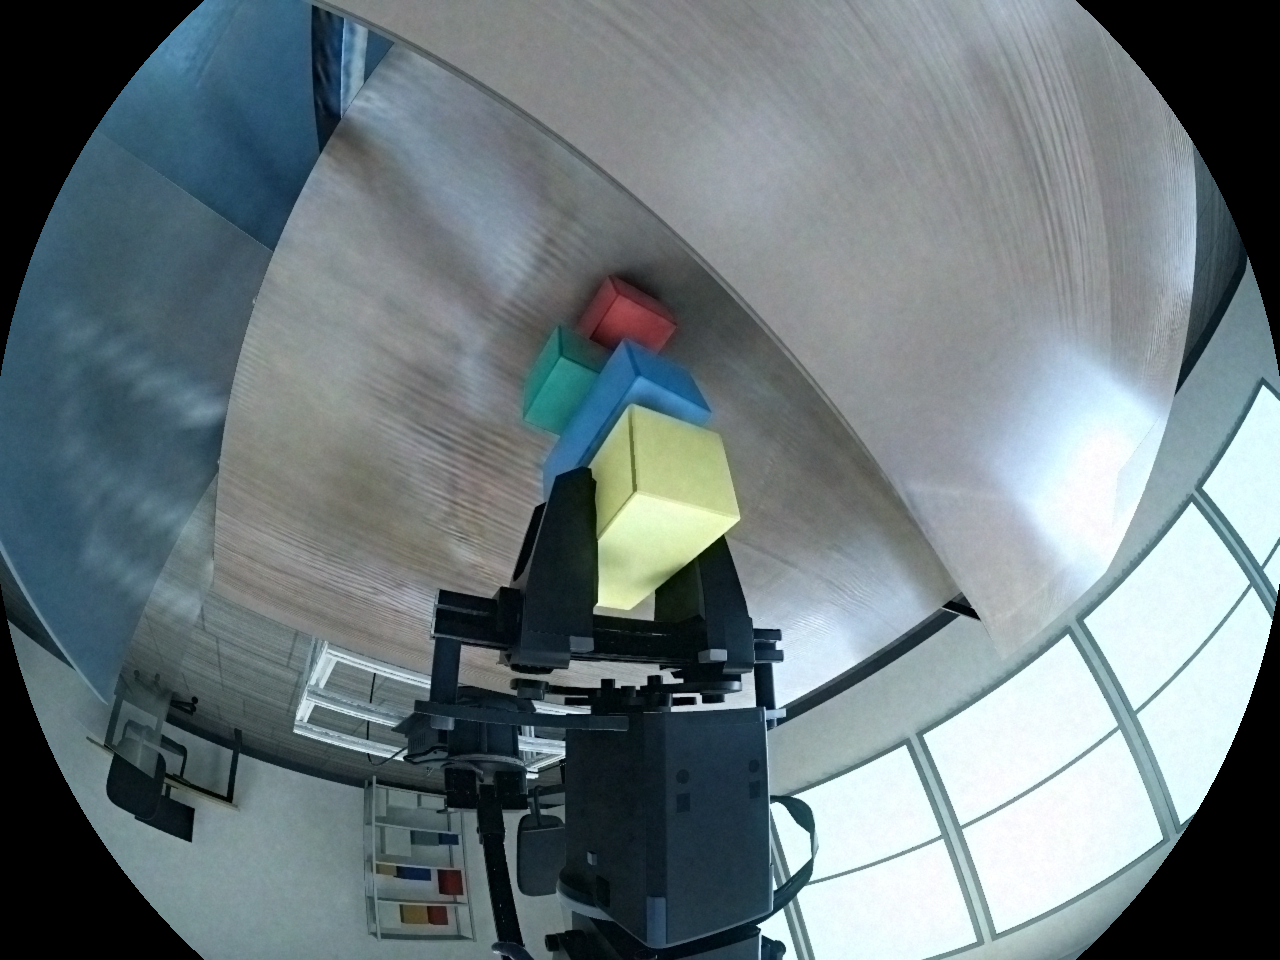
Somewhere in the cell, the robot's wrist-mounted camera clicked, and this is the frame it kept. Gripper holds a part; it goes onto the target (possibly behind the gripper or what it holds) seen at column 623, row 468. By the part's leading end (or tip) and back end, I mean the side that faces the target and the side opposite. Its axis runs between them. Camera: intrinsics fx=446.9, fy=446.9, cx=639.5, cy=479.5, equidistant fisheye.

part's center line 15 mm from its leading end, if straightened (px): x=634, y=518
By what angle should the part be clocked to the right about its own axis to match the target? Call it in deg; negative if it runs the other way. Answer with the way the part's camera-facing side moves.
7.4
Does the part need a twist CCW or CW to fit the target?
It needs a 7.4° twist CW.
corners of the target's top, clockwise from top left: x=638, y=373, x=715, y=413, x=613, y=538, x=541, y=517
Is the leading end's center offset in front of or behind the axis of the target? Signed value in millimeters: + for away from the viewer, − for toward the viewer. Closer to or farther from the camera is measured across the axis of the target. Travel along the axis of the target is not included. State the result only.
0
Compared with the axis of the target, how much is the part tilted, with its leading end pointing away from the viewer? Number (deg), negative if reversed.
-8.9
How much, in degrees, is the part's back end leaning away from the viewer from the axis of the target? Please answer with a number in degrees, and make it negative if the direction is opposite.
8.9
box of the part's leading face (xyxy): [550, 400, 721, 539]
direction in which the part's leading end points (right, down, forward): [-0.06, -0.79, 0.62]
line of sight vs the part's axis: 52.4 degrees
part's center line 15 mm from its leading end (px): x=628, y=525
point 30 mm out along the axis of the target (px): x=641, y=539
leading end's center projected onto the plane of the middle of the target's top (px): x=622, y=467
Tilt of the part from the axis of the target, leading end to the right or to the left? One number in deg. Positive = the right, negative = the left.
8.6
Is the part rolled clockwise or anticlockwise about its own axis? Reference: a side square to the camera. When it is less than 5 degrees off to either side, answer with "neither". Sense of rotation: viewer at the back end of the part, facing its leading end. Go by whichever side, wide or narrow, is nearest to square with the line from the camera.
clockwise
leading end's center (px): x=626, y=483
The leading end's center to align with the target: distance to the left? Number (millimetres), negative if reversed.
0
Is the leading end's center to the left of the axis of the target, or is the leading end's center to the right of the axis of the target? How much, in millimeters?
0 mm
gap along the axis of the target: 8 mm
